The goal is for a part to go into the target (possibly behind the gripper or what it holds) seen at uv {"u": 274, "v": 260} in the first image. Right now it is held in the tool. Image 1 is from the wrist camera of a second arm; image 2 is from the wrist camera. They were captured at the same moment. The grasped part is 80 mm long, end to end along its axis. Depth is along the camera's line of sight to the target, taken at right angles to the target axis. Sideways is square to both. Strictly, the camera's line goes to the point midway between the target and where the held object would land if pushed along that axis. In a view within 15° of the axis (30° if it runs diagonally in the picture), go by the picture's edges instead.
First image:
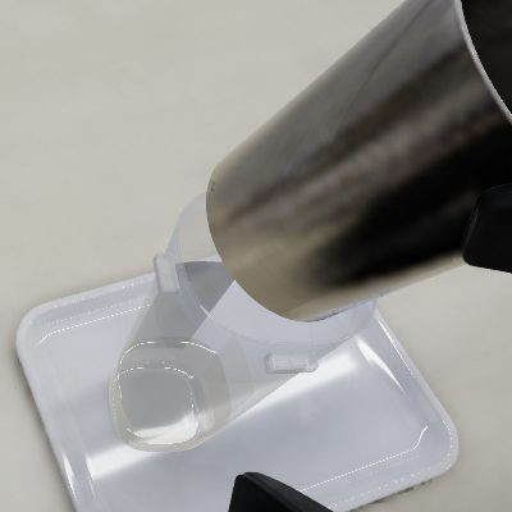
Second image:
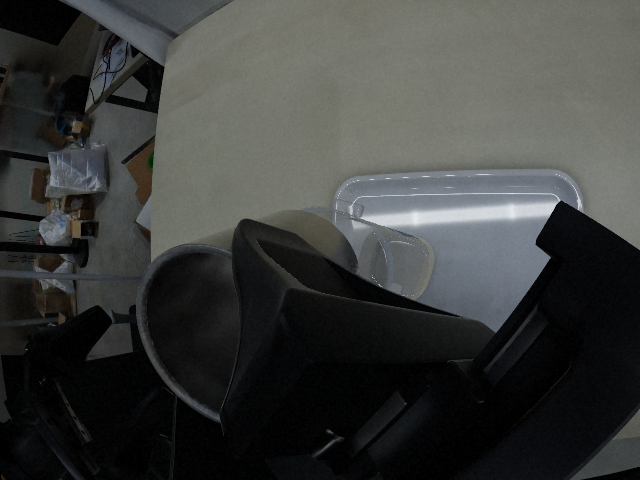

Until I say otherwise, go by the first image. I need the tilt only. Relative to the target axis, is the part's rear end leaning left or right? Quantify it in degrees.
Right, 19 degrees
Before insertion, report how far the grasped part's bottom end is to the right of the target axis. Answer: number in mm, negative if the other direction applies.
-3.6
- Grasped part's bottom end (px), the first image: (285, 230)
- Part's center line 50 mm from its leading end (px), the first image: (427, 145)
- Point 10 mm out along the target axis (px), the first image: (286, 245)
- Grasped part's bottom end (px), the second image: (294, 275)
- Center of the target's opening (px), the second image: (320, 276)
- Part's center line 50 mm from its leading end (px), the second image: (252, 313)
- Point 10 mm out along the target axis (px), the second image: (310, 277)
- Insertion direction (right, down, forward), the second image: [0.50, 0.03, 0.87]
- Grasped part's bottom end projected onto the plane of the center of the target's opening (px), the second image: (313, 273)
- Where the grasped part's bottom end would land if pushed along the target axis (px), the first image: (261, 260)
